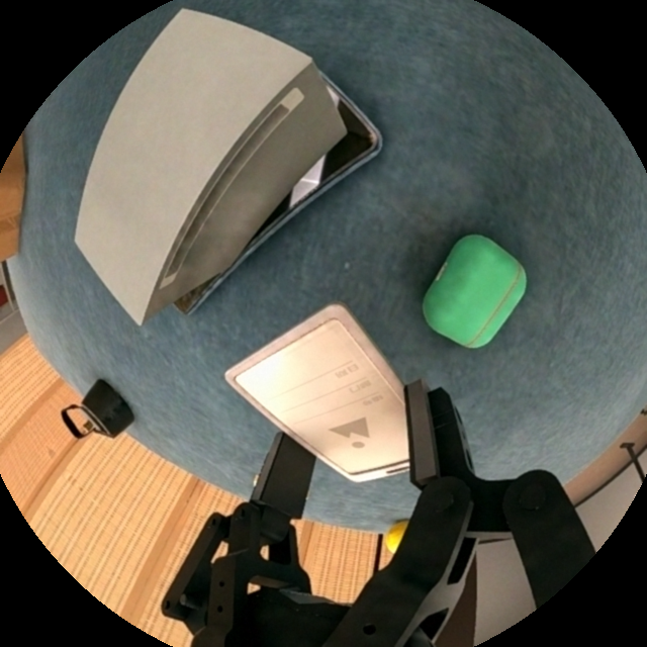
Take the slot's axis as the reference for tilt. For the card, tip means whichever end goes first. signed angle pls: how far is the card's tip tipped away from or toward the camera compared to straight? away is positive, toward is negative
-6°
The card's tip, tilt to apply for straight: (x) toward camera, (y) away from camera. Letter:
y
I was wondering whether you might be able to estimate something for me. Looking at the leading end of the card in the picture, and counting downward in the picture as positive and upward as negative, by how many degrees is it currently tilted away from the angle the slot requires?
-6°
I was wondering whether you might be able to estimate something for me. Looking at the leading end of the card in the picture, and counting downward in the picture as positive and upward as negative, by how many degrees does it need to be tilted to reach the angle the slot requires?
+6°
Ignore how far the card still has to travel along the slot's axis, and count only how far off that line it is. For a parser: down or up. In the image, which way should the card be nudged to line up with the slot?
up
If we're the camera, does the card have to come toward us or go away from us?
toward us
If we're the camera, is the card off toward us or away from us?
away from us
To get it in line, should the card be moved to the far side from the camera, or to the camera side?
To the camera side, 20.0 mm.
